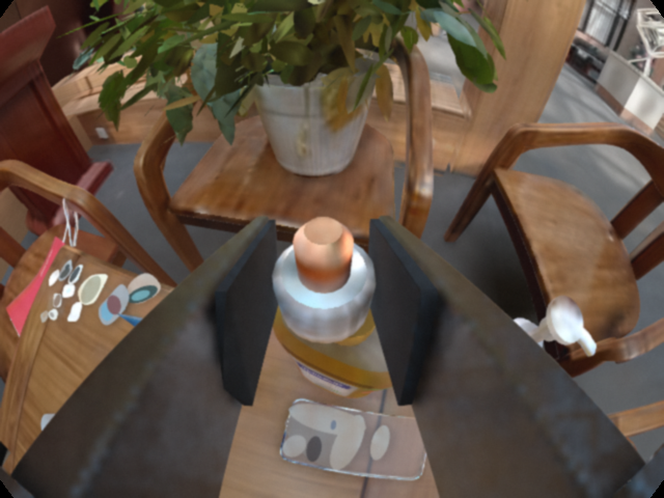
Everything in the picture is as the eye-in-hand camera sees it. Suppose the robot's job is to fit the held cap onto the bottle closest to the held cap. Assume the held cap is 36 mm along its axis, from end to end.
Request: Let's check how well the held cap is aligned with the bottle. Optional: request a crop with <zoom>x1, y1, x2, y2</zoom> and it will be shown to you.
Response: <zoom>220, 220, 390, 390</zoom>
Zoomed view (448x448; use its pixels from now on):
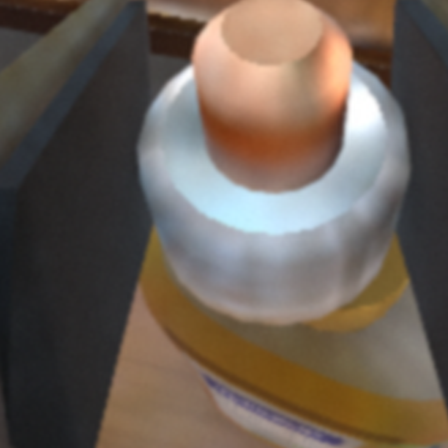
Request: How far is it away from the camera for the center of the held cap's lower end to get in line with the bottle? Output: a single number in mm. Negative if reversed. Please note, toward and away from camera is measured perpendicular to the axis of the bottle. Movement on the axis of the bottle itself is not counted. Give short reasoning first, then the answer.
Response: Leading end at (276, 214), bottle at (342, 229)
Gap along the axis ≈ 14.5 mm
Pushed straight on, it lands at (277, 249)
Its miss has a component of 26.0 px towards the camera
Scale that way ≈ 6.21 px/mm
Offset = 26.0 / 6.21 = 4.2 mm
Final answer: 4.2
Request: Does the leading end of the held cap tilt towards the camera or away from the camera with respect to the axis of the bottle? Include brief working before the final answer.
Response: Leading end at (276, 214)
30 mm back along its center line: (272, 69)
If it were straight, that would be at (273, 98)
The difference has a component of 30.3 px away from the camera
At about 8.8 px/mm, that's 30.3 / 8.8 = 3.4 mm
Its top leans asin(3.4 / 30) = 7° that way, so its leading end points towards the camera
Final answer: towards
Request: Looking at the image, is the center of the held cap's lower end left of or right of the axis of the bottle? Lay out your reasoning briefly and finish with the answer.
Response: Leading end at (276, 214), bottle at (342, 229)
Gap along the axis ≈ 14.5 mm
Pushed straight on, it lands at (277, 249)
Its miss has a component of 63.2 px left
Scale that way ≈ 6.64 px/mm
Offset = 63.2 / 6.64 = 9.5 mm
Final answer: left
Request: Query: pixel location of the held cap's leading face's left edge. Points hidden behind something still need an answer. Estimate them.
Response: (161, 203)
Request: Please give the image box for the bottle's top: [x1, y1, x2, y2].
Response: [260, 156, 423, 309]
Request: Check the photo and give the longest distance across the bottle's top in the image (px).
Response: 165 px
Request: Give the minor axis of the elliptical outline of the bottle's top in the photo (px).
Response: 152 px
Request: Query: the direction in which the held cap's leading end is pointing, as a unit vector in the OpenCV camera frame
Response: [-0.01, 0.63, 0.78]
